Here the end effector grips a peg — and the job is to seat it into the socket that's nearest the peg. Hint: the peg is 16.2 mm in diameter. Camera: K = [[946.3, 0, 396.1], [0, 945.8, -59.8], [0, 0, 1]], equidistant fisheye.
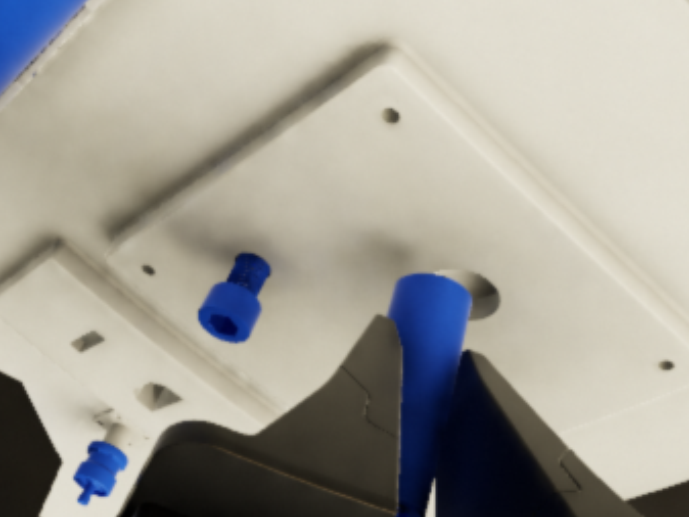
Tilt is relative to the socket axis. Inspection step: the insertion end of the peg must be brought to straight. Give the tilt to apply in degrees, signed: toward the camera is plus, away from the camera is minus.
-8°
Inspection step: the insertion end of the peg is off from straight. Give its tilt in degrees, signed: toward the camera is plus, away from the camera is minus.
8°
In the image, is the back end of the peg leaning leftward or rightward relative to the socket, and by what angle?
Rightward, 3°
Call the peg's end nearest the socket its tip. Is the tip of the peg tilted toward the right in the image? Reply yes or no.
no
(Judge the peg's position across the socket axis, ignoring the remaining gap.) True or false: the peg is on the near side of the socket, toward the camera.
True
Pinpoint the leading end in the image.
(433, 293)
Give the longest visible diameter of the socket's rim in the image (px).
78 px
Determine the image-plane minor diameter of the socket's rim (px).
49 px
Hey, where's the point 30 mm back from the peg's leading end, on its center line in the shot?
(401, 422)
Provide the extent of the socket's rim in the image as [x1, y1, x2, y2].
[423, 269, 499, 320]
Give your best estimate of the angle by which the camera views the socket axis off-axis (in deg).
50°
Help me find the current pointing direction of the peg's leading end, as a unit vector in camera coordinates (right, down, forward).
[0.22, -0.58, 0.78]
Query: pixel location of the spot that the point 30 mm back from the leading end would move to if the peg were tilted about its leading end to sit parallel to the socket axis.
(397, 410)
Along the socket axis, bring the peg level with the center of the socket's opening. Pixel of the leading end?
(444, 254)
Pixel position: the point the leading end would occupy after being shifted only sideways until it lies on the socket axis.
(450, 335)
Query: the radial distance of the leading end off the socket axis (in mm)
13.4 mm
